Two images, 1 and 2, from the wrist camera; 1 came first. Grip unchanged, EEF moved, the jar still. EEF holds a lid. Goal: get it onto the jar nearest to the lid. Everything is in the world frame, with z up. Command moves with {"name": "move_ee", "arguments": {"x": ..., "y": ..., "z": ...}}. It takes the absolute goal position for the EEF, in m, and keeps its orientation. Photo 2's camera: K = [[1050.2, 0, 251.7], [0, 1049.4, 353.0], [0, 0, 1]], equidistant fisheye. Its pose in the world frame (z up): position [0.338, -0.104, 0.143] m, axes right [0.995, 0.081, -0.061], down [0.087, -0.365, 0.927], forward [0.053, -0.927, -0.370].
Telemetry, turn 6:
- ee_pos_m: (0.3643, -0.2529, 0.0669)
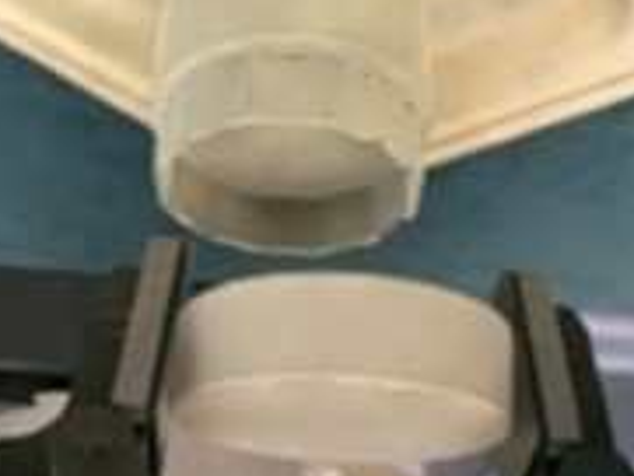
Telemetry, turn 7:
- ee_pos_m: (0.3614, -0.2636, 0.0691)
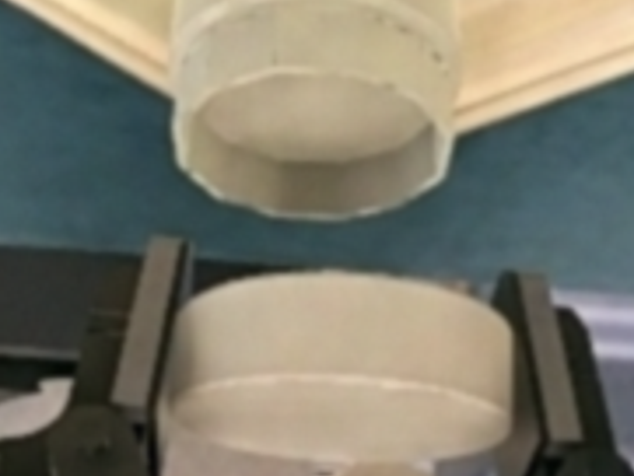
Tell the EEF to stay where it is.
{"name": "move_ee", "arguments": {"x": 0.3614, "y": -0.2636, "z": 0.0691}}
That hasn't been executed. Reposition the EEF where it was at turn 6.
{"name": "move_ee", "arguments": {"x": 0.3643, "y": -0.2529, "z": 0.0669}}
